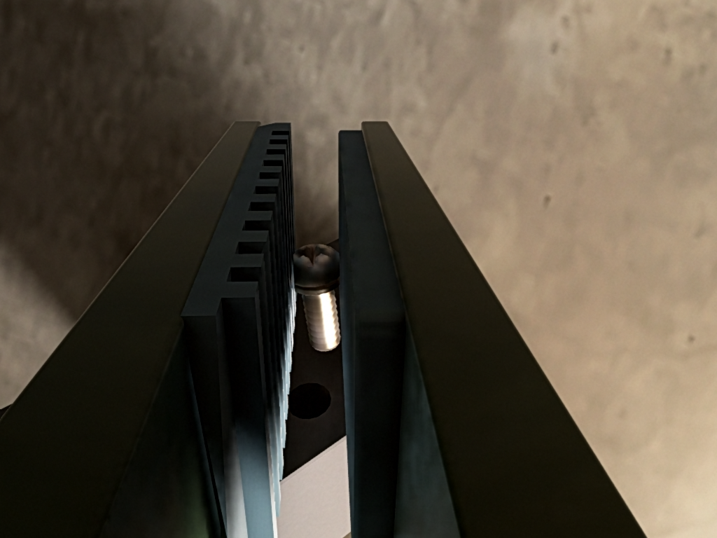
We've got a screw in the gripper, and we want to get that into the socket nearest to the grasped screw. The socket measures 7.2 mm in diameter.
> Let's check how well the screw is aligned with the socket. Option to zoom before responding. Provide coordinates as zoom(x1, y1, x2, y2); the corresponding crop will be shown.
zoom(210, 200, 440, 430)
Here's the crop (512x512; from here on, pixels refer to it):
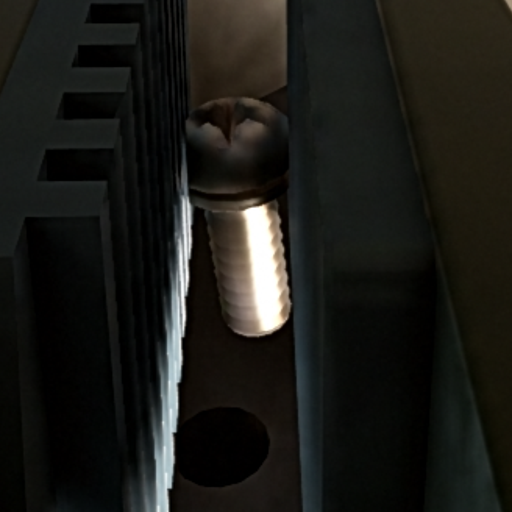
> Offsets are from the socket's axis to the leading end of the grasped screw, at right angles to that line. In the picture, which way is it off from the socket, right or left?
right
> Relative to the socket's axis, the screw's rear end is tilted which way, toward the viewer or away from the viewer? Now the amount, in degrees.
away, 3 degrees
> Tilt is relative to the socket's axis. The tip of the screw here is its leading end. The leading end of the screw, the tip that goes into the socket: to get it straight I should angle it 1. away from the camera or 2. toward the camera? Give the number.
1
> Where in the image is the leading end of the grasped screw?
(257, 314)
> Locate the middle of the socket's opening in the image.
(220, 445)
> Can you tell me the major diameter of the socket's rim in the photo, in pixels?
100 px
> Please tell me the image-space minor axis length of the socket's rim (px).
79 px
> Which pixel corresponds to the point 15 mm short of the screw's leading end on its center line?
(230, 134)
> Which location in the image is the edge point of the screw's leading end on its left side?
(222, 320)
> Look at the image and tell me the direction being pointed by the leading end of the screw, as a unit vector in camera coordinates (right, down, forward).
[0.08, 0.80, 0.60]
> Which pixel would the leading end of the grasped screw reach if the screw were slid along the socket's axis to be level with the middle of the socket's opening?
(273, 433)
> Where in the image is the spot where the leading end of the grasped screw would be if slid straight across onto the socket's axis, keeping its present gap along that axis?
(199, 326)
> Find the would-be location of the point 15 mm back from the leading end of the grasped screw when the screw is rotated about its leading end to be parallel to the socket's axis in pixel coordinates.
(233, 141)
